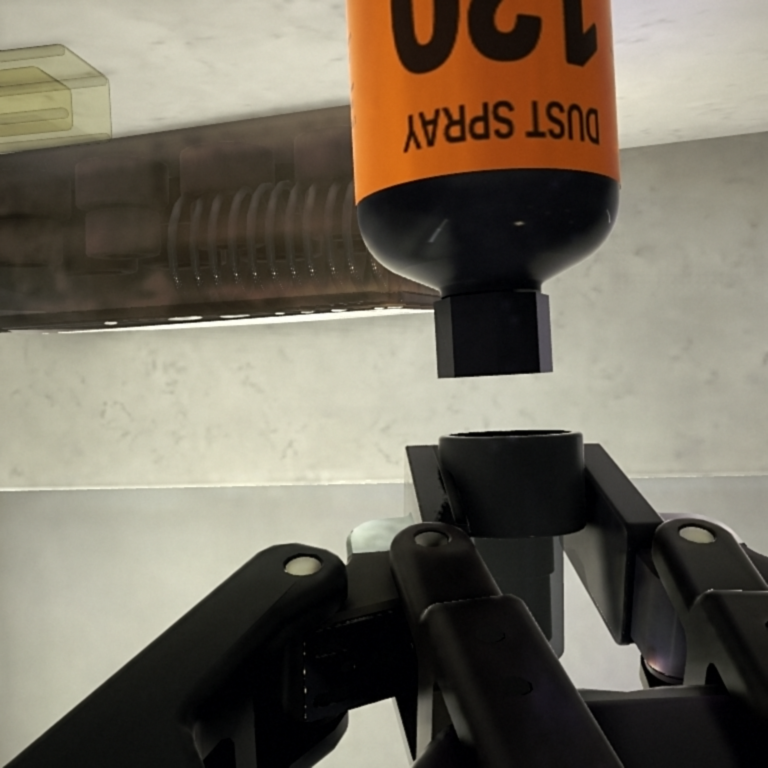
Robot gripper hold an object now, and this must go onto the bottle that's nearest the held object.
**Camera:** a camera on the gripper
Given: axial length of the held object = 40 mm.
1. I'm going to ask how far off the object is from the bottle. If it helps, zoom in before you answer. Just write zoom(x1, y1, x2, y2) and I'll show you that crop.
zoom(340, 340, 670, 670)
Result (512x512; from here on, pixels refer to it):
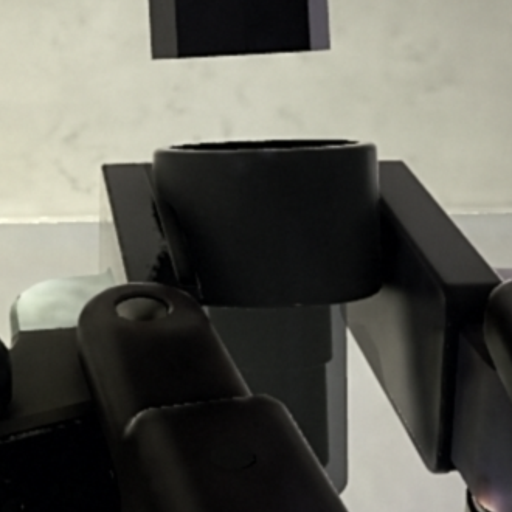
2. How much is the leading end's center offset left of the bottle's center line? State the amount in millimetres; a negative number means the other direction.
-2
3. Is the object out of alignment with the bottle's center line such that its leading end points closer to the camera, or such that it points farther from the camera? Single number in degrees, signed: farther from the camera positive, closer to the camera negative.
1
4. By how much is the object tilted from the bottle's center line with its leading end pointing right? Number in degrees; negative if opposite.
1
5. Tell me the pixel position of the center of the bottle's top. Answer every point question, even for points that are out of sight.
(239, 55)
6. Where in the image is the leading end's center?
(263, 144)
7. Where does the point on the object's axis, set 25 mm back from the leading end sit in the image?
(271, 358)
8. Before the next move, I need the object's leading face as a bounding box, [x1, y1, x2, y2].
[152, 138, 377, 151]
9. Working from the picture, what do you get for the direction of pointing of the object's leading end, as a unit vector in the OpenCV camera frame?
[-0.04, -1.00, 0.01]
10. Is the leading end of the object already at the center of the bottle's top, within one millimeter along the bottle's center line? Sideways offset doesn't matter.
No
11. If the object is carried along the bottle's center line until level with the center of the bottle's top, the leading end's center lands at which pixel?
(258, 54)
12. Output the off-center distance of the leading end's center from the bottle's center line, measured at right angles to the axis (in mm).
2 mm
